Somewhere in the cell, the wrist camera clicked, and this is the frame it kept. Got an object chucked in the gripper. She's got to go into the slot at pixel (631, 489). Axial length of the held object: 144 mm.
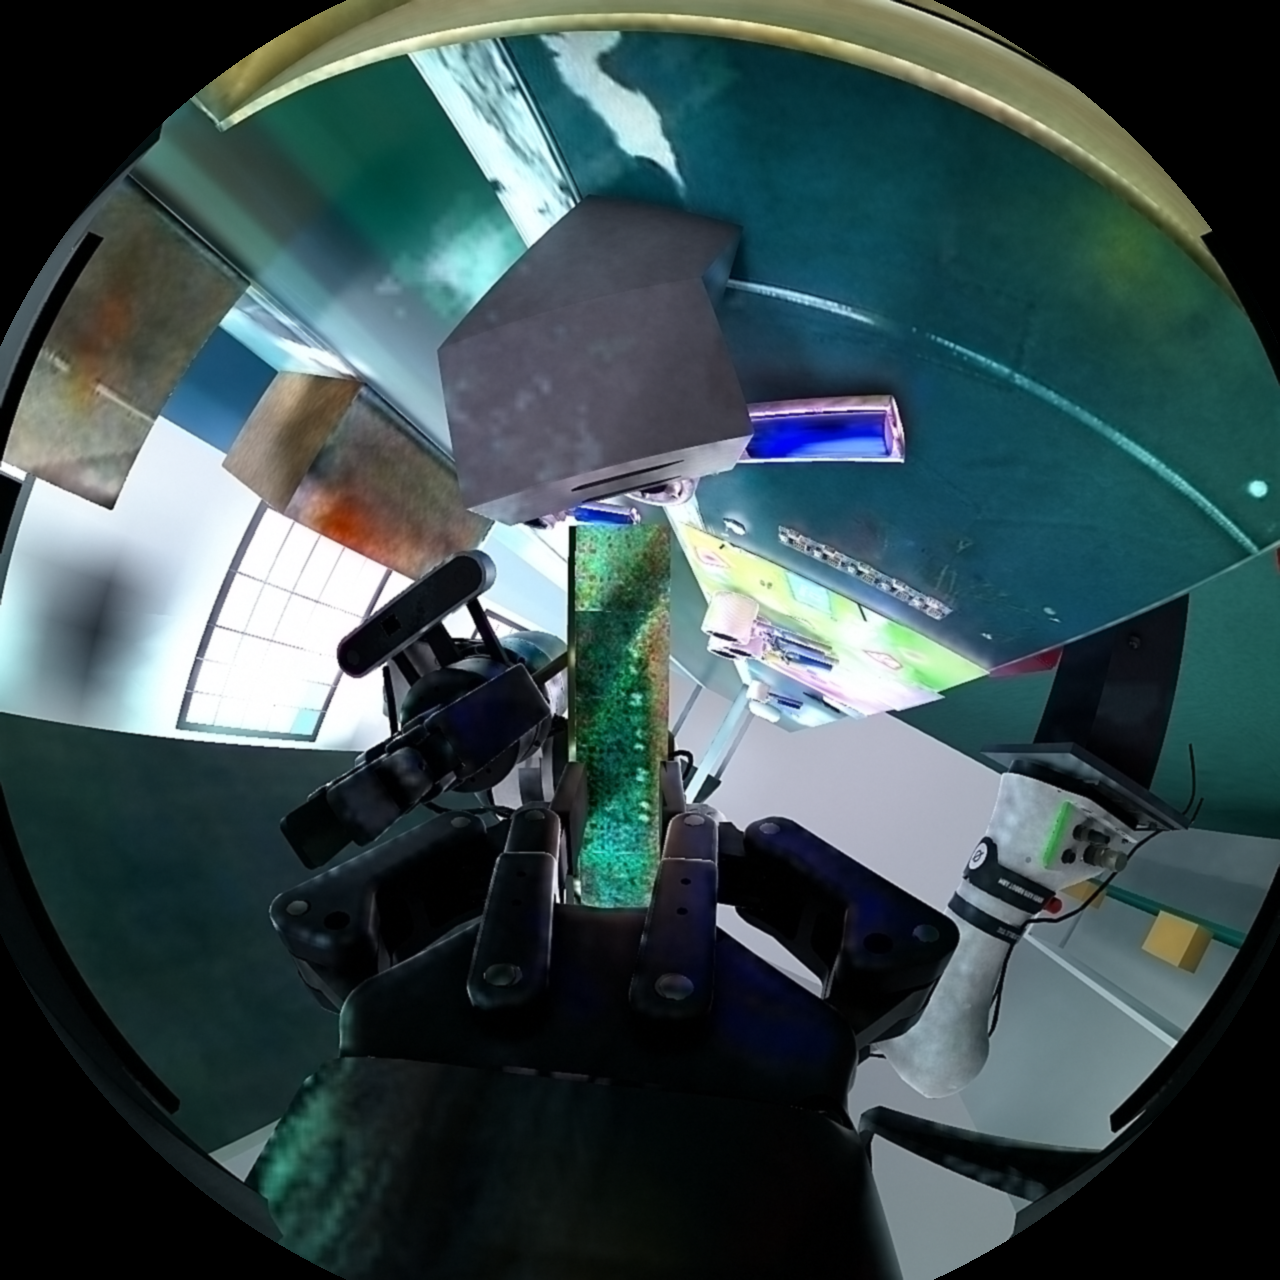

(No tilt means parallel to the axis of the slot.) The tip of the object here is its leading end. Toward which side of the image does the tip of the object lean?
Right
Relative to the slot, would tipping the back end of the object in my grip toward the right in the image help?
Yes
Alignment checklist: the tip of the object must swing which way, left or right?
left
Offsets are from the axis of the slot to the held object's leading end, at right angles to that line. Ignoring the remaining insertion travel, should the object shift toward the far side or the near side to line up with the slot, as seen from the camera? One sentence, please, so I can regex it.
It should shift toward the far side.
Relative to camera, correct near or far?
Far
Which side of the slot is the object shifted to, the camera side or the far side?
The camera side, 2.6 mm.
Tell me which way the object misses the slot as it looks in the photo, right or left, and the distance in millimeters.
Left, 6.8 millimeters
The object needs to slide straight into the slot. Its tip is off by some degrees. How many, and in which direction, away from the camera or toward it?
3 degrees, away from the camera.
